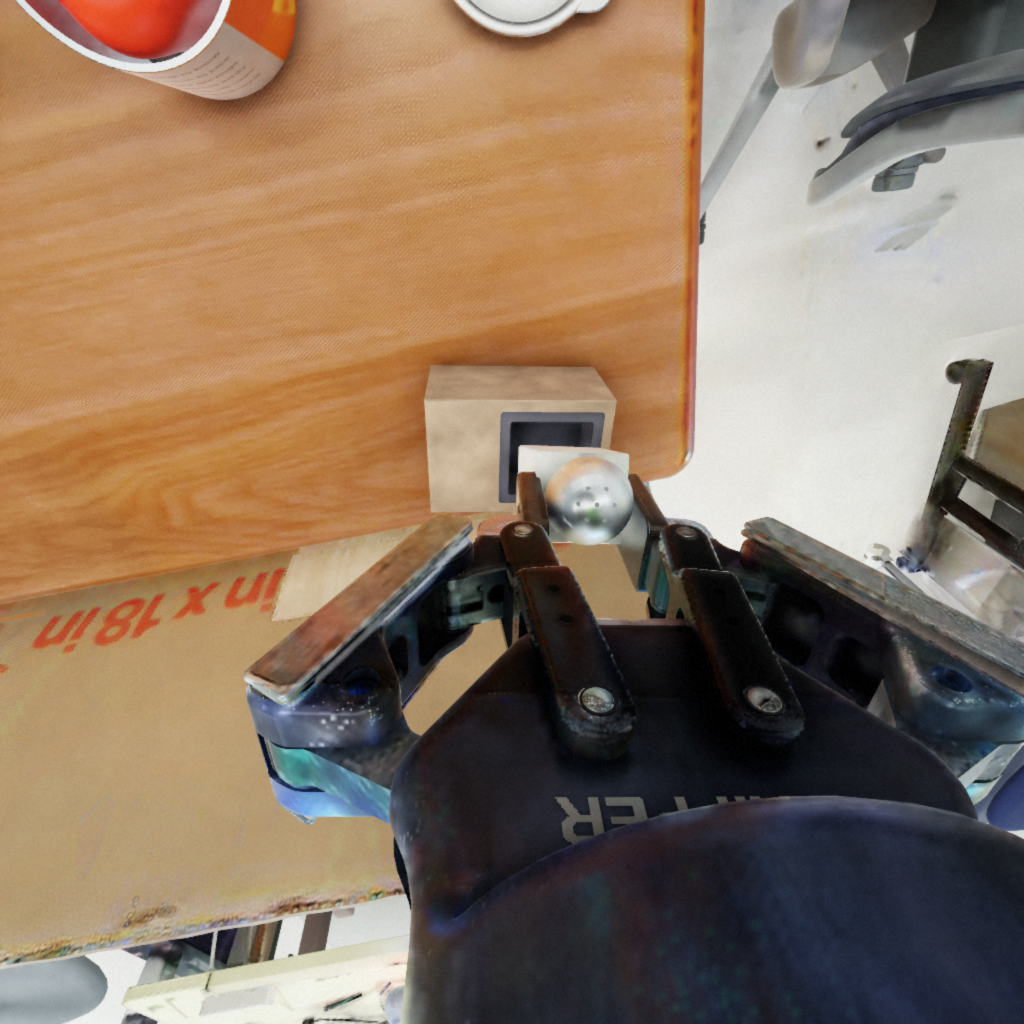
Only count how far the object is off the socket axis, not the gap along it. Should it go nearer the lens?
Yes

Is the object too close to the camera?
No.

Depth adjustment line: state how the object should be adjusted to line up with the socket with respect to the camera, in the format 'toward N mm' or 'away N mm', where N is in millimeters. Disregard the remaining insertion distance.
toward 7 mm

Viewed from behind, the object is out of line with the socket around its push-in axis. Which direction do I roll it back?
Counterclockwise

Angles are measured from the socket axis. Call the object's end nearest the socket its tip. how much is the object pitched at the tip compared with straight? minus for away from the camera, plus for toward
-26°

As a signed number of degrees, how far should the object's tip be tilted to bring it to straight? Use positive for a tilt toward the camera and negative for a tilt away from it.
+26°
